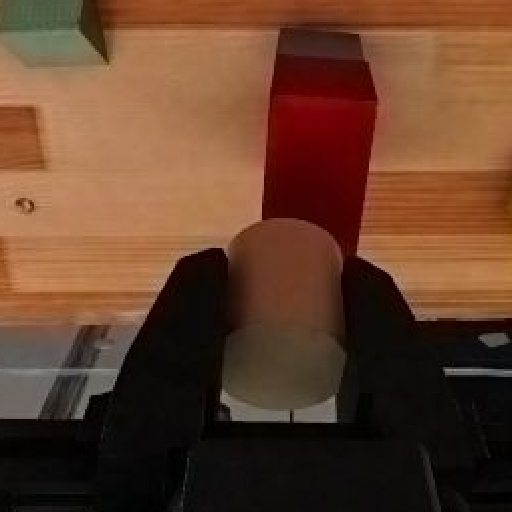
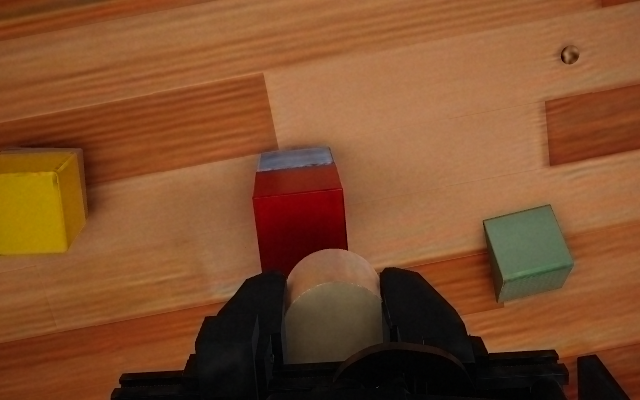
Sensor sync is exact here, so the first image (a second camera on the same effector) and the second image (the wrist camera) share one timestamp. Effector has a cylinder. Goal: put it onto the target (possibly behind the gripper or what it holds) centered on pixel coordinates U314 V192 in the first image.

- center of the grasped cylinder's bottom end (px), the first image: [283, 259]
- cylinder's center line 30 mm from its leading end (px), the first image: [274, 368]
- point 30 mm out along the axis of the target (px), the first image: [314, 264]
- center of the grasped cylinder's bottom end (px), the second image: [332, 294]
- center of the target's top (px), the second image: [306, 277]
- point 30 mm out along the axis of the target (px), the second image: [310, 319]
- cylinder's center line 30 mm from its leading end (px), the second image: [341, 334]
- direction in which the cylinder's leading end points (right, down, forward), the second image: [-0.06, -0.21, 0.98]
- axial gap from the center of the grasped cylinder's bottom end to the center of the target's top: 2.41 cm
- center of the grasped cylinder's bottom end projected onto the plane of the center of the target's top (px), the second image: [327, 263]
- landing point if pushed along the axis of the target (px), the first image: [287, 202]

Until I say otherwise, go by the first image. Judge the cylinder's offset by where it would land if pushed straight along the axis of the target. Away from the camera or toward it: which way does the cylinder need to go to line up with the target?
toward

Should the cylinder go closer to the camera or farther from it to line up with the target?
Closer

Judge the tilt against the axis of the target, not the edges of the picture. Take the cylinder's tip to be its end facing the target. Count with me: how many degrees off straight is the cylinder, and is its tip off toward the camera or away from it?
5.4 degrees, toward the camera.

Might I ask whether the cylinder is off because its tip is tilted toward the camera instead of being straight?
Yes

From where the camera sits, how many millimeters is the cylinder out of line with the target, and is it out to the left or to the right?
7.6 mm, to the left

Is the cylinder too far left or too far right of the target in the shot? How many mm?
Left, 7.6 mm
